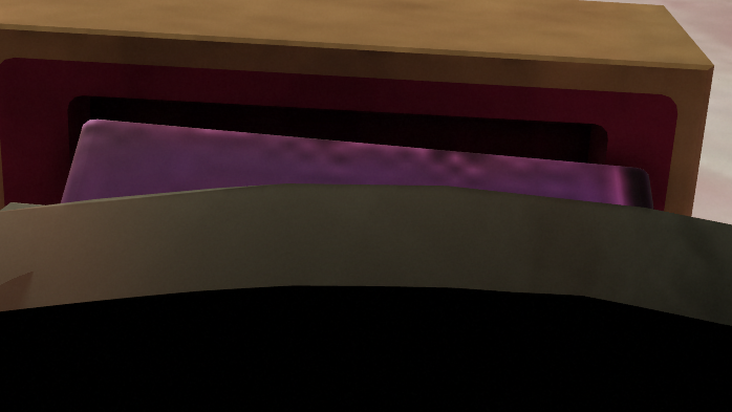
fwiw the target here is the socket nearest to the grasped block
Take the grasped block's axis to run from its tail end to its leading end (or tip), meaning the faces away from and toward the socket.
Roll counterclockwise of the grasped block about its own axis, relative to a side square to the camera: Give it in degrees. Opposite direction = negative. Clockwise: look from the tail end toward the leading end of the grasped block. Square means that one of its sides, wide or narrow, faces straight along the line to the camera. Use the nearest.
-1
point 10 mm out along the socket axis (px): (334, 269)
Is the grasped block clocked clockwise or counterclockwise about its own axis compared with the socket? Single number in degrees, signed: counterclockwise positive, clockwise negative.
-2
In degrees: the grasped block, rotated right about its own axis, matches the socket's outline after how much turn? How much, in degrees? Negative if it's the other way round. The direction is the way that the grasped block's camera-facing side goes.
-2
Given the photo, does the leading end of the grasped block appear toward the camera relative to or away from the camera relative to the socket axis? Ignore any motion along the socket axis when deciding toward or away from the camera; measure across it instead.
toward
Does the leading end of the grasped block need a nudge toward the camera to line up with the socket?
no
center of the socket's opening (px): (337, 238)
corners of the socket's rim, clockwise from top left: (66, 94), (609, 124), (580, 367), (78, 345)
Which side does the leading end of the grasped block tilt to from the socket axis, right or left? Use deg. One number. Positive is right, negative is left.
0
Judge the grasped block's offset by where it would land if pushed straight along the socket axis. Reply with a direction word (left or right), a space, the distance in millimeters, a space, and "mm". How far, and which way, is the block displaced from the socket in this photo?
right 3 mm
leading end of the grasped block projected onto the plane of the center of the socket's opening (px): (362, 220)
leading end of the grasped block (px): (361, 243)
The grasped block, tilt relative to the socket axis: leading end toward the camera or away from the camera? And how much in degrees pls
22 deg toward
